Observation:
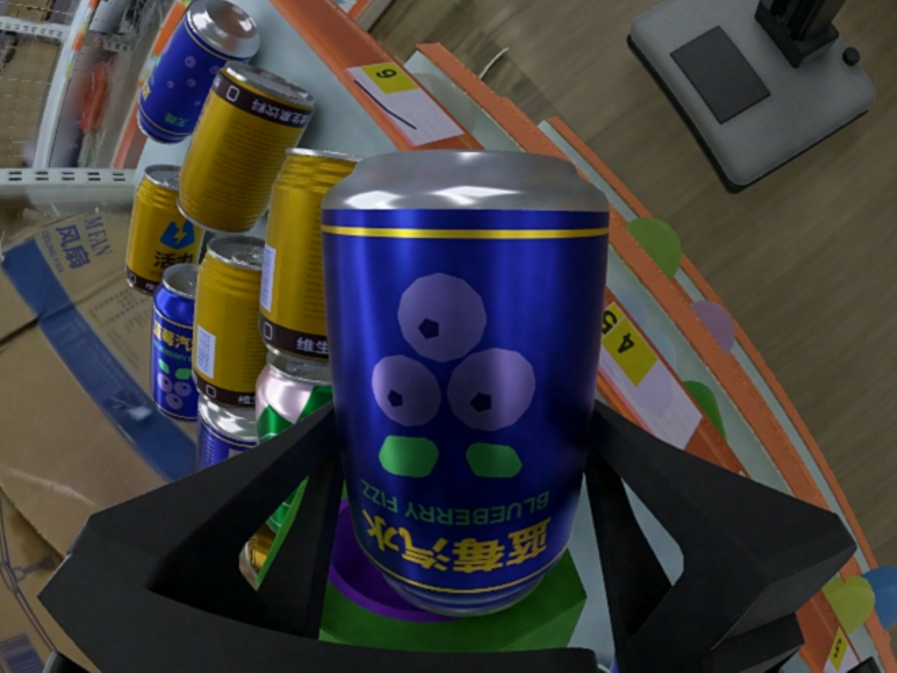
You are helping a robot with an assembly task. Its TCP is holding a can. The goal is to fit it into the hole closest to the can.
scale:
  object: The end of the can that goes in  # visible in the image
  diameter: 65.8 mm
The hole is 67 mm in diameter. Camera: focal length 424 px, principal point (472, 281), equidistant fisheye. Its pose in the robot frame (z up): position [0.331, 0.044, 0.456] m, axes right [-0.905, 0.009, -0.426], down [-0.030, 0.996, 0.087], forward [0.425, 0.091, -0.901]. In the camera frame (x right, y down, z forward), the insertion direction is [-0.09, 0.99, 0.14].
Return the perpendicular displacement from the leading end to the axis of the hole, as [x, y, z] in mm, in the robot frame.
[17.2, -1.8, -3.9]
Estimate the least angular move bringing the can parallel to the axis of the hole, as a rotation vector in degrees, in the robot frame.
[5, 0, -3]
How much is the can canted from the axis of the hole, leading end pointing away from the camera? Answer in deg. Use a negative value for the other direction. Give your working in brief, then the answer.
Leading end at (463, 551)
50 mm back along its center line: (463, 424)
If it were straight, that would be at (477, 420)
The difference has a component of 4.2 px towards the camera
At about 1.66 px/mm, that's 4.2 / 1.66 = 2.5 mm
Its tail end leans asin(2.5 / 50) = 3° that way, so its leading end points away from the camera
Final answer: +3
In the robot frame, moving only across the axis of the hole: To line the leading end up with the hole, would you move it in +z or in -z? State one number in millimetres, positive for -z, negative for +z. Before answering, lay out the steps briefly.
Move right ≈ -13.8 mm, along [-0.89, 0.10, -0.44]
Move away from the camera ≈ 11.0 mm, along [0.43, -0.05, -0.90]
z: -13.8 × -0.44 + 11.0 × -0.9 = -3.8 mm
Final answer: +3.8
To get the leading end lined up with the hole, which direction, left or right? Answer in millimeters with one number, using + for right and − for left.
-13.8
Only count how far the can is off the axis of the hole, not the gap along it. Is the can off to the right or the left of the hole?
It's off to the right.
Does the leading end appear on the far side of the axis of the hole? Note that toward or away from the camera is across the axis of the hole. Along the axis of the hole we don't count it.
No
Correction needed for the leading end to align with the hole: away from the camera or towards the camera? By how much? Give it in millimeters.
11.0 mm away
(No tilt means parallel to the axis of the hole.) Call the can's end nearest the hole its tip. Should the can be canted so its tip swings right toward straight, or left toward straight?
Left
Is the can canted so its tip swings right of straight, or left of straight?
Right
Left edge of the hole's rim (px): (330, 526)
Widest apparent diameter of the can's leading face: 169 px
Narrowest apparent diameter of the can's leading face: 117 px
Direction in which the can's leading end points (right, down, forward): [-0.01, 0.98, 0.19]
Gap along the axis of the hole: 6.2 mm
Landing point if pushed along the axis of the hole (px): (462, 564)
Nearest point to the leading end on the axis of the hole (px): (423, 527)
